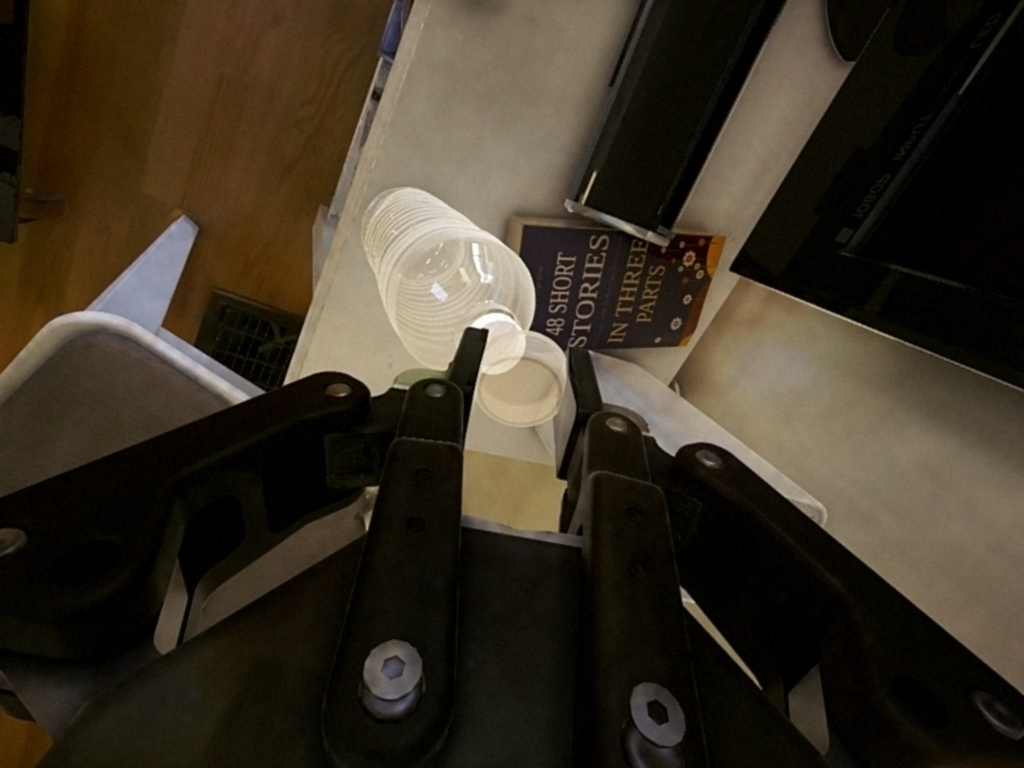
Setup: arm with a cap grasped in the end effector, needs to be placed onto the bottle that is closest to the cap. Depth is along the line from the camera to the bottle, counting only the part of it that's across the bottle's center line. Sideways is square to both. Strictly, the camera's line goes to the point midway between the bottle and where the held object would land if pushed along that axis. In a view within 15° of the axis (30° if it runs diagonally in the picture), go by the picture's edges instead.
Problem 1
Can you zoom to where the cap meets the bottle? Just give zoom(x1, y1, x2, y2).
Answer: zoom(430, 270, 620, 460)
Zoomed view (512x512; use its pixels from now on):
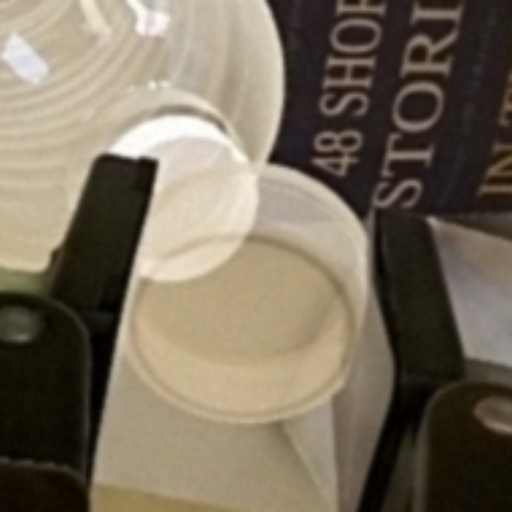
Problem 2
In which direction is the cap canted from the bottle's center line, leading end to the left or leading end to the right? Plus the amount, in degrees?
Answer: 23° right
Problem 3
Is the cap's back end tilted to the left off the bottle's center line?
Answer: yes
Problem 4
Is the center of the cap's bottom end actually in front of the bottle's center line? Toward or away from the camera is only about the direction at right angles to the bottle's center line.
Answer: yes
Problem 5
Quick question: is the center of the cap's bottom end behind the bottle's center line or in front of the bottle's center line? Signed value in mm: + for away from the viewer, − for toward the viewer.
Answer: -7
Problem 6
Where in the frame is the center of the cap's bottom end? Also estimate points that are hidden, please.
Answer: (247, 270)
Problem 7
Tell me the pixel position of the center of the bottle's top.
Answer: (183, 210)
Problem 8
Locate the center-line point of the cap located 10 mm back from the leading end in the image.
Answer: (242, 323)
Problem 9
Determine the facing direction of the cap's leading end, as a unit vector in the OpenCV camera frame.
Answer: [0.07, -0.58, 0.81]
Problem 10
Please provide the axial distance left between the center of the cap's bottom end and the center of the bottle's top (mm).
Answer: 28
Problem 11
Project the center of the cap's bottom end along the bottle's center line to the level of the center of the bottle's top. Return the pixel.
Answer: (166, 170)
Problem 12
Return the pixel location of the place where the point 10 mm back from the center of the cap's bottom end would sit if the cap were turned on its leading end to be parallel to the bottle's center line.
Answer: (282, 315)
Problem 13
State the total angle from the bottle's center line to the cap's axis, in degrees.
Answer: 25
